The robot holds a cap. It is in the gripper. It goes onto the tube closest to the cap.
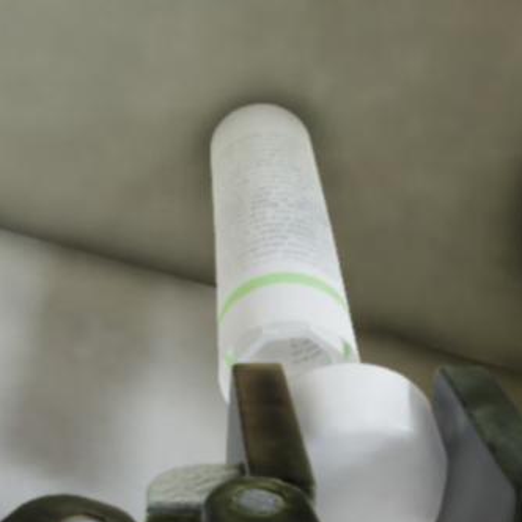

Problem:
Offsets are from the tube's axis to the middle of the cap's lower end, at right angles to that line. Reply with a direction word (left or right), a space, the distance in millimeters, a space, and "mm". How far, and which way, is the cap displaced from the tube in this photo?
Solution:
right 7.4 mm
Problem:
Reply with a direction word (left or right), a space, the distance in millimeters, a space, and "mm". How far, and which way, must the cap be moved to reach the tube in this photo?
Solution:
left 7.4 mm
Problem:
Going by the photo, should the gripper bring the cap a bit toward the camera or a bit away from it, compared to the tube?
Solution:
A bit away from the camera, 7.9 mm.
